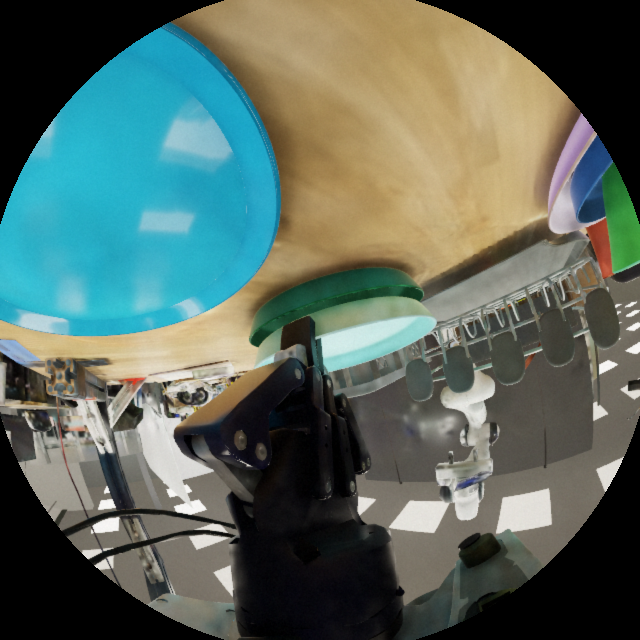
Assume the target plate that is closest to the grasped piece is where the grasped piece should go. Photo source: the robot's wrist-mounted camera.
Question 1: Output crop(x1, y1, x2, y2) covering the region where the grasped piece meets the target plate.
crop(150, 120, 490, 460)
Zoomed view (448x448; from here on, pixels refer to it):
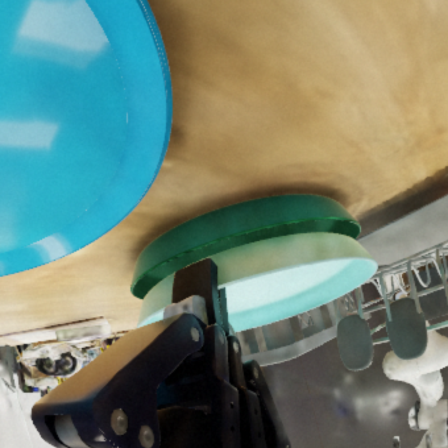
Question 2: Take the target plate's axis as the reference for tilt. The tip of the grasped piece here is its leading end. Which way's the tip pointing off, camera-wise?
Away from the camera.
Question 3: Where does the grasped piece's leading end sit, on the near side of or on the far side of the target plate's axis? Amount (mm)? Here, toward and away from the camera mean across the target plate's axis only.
Hard to tell from this view: probably between 11.0 mm to the near side and 11.0 mm to the far side. A closer look or another angle would help.
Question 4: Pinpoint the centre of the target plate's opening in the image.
(248, 269)
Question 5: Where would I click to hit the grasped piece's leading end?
(253, 283)
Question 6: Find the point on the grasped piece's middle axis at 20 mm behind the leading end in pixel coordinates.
(259, 308)
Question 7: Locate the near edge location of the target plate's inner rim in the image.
(238, 235)
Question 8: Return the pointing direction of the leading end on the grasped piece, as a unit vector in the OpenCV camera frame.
[-0.23, -0.91, 0.35]
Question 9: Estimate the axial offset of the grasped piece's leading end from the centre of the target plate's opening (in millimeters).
12.3 mm
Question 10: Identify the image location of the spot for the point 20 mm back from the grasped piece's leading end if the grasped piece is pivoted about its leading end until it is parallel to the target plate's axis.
(260, 308)
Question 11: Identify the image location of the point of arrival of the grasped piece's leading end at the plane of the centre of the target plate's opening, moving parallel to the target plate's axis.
(248, 268)
